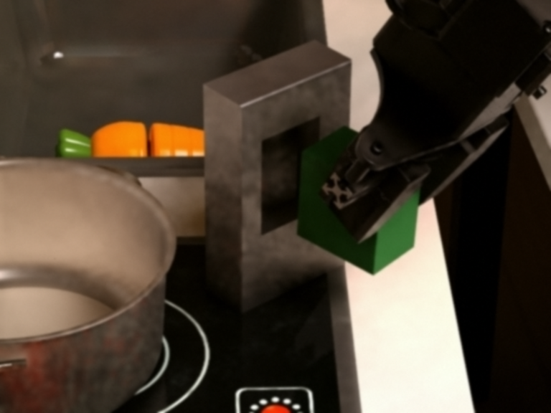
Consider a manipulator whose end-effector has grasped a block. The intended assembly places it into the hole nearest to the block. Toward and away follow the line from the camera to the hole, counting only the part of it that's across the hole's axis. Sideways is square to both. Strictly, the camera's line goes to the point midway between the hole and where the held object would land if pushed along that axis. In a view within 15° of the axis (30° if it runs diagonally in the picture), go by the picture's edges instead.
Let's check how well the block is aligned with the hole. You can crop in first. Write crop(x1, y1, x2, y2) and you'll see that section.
crop(230, 30, 450, 250)
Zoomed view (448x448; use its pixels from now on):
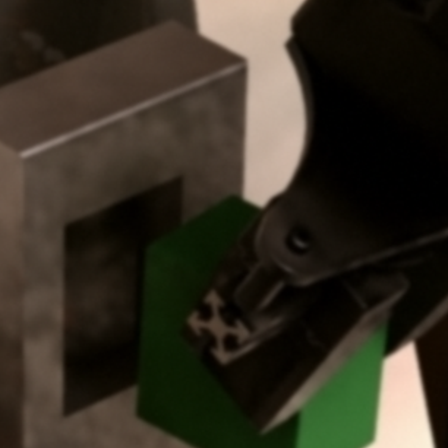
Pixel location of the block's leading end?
x=183, y=305
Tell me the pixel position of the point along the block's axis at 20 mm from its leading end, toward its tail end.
x=266, y=347
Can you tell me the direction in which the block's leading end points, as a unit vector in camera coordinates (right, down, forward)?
[-0.76, -0.40, 0.51]
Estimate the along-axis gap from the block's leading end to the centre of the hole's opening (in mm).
9
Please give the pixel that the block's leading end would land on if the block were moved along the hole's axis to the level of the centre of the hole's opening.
x=150, y=285
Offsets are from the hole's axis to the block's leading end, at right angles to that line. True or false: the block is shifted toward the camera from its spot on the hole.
False
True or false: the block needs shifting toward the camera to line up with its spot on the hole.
True
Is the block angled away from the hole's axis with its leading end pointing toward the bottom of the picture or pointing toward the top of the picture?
down
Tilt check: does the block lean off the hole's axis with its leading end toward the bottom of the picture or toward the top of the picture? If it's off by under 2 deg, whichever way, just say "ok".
down
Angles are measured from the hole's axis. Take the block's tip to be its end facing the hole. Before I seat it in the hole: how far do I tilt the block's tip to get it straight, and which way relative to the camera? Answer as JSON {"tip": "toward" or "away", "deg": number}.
{"tip": "away", "deg": 9}
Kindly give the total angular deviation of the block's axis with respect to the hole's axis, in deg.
9
